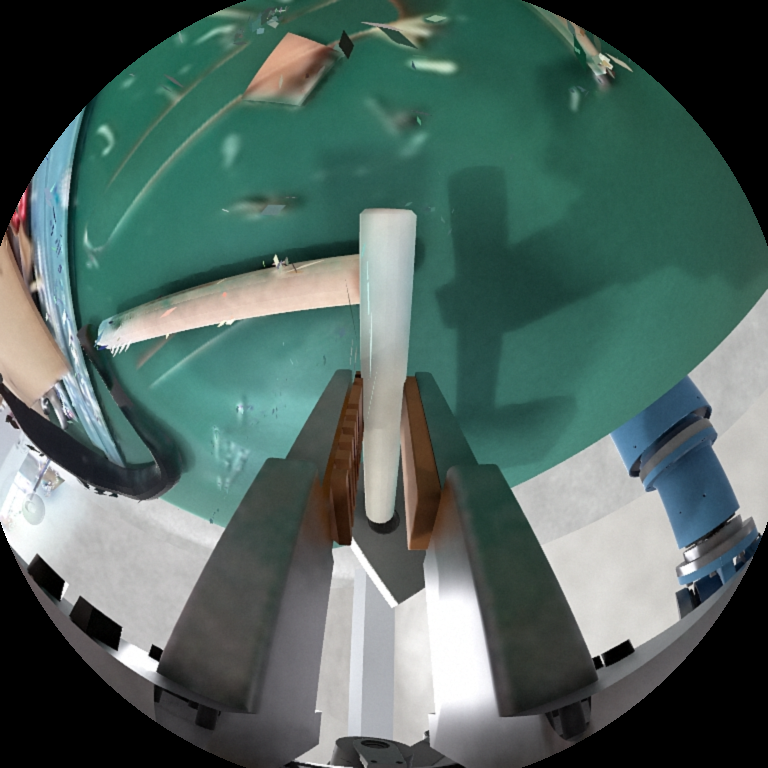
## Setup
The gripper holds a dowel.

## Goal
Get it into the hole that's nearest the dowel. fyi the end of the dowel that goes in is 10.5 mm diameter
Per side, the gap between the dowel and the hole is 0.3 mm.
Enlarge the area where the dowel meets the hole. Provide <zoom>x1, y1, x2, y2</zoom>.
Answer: <zoom>330, 440, 460, 570</zoom>
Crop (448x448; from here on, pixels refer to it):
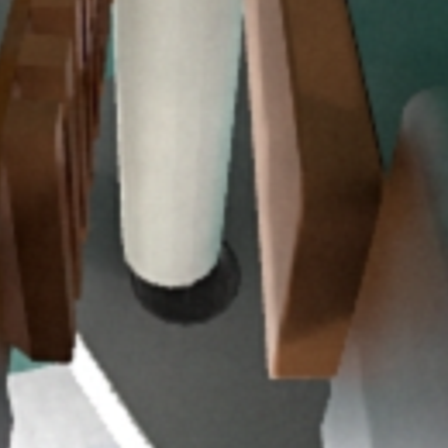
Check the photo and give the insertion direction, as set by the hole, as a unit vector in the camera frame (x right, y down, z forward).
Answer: [-0.02, 0.73, 0.68]
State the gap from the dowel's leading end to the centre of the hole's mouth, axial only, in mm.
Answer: 1.5 mm
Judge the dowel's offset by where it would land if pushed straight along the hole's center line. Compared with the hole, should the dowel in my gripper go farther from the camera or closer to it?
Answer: It should go closer to the camera.
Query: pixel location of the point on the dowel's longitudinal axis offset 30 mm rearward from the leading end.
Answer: (176, 78)
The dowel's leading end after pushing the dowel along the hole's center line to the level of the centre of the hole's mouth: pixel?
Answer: (171, 254)
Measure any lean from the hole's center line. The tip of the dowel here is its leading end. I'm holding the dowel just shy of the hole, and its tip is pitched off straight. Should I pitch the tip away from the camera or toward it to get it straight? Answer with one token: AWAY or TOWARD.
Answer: AWAY
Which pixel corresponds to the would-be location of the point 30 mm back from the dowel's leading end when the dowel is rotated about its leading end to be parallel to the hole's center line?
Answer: (175, 125)
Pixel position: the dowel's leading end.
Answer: (171, 249)
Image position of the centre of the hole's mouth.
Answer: (185, 274)
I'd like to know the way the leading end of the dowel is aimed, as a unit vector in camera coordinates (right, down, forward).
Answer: [-0.03, 0.83, 0.55]
